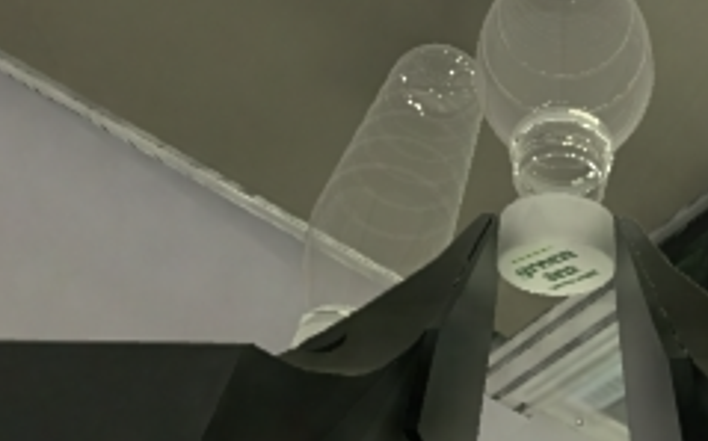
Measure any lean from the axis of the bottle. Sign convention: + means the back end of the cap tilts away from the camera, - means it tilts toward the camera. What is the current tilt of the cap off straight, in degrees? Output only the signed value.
+15
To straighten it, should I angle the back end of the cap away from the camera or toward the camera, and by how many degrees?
Toward the camera, 15 degrees
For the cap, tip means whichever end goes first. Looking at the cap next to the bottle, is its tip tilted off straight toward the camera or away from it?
Its tip is tilted off toward the camera.
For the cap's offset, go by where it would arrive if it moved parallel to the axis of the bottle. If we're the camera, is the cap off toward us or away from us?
away from us
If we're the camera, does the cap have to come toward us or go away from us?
toward us
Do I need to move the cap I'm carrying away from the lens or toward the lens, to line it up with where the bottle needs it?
I need to move it toward the lens.
